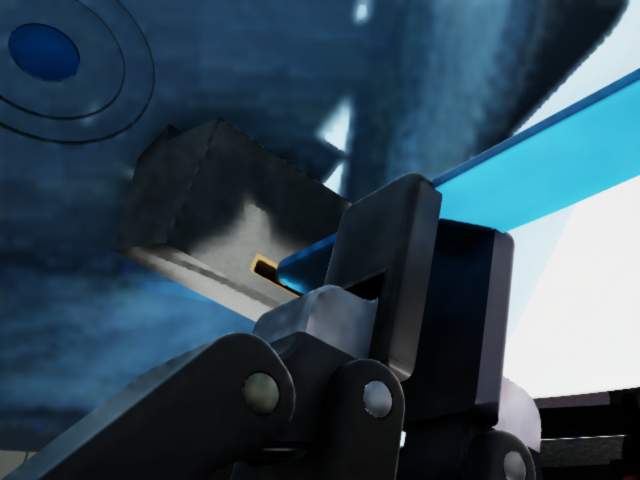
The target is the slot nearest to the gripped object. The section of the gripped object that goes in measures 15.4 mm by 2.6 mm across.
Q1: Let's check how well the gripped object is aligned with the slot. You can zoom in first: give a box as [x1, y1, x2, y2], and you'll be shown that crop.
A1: [190, 200, 380, 390]
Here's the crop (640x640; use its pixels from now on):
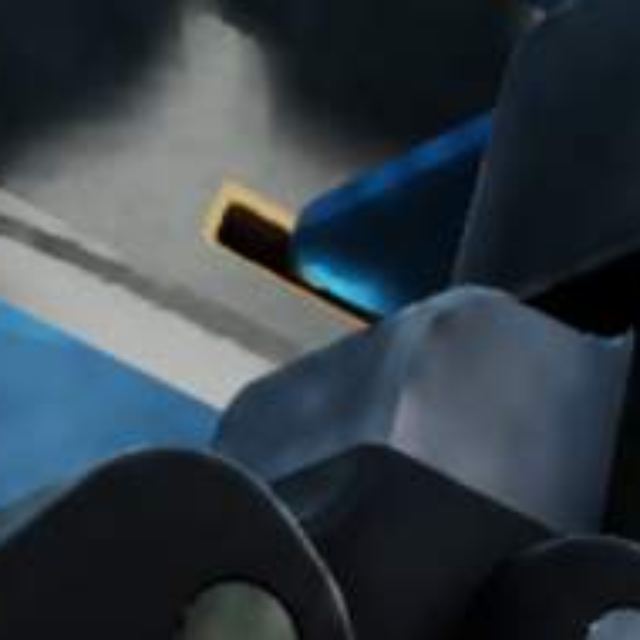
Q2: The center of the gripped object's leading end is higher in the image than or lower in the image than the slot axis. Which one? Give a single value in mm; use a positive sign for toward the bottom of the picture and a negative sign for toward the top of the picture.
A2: 1.7
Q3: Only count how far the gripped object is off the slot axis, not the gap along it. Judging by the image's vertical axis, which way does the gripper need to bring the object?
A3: Up
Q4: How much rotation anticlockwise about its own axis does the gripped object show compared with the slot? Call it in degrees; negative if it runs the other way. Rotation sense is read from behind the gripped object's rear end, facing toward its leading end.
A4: -1.0
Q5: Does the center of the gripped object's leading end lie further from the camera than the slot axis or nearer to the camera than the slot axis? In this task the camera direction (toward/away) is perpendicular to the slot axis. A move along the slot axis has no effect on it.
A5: Nearer
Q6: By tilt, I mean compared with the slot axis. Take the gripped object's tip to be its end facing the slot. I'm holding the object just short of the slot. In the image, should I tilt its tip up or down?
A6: Up
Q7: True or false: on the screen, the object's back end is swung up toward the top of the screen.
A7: True
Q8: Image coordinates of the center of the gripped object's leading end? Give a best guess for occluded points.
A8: (348, 284)
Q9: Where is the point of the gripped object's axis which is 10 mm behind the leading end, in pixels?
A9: (430, 245)
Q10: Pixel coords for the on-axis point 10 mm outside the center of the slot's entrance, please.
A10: (387, 259)
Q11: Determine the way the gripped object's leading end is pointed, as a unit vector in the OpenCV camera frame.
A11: [-0.57, 0.31, 0.76]
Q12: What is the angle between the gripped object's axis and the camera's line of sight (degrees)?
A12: 37.1
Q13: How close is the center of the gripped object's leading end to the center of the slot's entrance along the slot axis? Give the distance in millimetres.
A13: 12.9 mm
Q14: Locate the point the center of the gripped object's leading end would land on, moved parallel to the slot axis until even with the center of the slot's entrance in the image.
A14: (256, 288)
